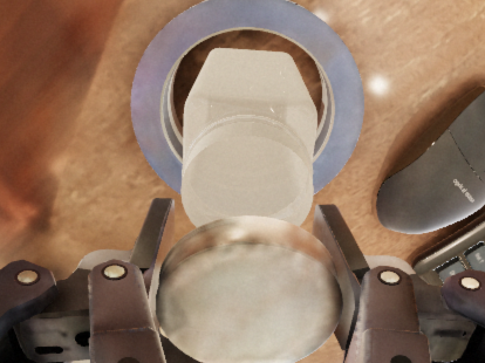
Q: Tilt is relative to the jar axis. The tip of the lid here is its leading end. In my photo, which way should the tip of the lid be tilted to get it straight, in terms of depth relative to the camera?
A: Toward the camera
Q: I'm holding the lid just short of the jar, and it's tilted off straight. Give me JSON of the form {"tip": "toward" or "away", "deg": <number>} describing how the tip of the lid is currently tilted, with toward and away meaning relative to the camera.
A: {"tip": "away", "deg": 4}
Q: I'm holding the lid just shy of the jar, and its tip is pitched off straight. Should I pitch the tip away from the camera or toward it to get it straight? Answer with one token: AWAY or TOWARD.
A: TOWARD
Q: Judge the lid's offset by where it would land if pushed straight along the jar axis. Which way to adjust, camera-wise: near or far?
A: Near.
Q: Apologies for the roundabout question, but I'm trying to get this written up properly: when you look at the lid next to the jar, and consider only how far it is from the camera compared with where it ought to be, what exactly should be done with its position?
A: Move it closer to the camera
